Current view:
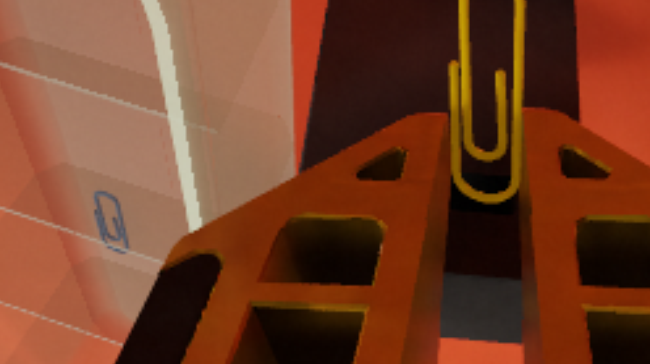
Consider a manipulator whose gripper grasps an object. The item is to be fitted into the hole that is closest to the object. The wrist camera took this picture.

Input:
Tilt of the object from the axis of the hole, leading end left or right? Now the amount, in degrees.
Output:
Right, 9 deg
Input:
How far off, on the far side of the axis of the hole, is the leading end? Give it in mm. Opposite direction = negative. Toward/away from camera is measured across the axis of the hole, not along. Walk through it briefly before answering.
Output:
Leading end at x=485, y=201, hole at x=468, y=191
Gap along the axis ≈ 11.5 mm
Pushed straight in, it lands at x=476, y=244
Its miss has a component of 49.5 px toward the camera
Scale that way ≈ 6.19 px/mm
Offset = 49.5 / 6.19 = 8.0 mm
Answer: -8.0
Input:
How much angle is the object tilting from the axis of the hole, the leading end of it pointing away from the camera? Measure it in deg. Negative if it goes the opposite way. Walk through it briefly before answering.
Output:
If it were straight, the object would be seen about 31° from end-on
It's seen about 47° from end-on
Its rear end leans 47 - 31 = 16° away from the camera, so its leading end points toward the camera
Answer: -16
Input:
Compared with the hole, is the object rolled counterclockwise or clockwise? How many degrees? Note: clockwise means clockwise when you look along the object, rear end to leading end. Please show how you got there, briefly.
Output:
Across its leading end, its midline runs from x=461, y=197 to x=510, y=205
Matched to the hole, that would run from x=460, y=201 to x=510, y=201
So it's rolled about 11° clockwise
Answer: Clockwise, 11 deg
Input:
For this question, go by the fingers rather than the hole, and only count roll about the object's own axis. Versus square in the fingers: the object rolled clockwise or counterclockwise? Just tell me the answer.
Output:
Clockwise
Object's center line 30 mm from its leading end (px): x=483, y=6
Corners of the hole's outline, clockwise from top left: x=420, y=168, x=518, y=177, x=518, y=216, x=417, y=207
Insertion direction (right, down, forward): [-0.06, 0.65, 0.75]
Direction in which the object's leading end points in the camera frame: [0.04, 0.84, 0.54]
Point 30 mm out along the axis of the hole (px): x=493, y=63
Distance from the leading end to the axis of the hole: 8.4 mm
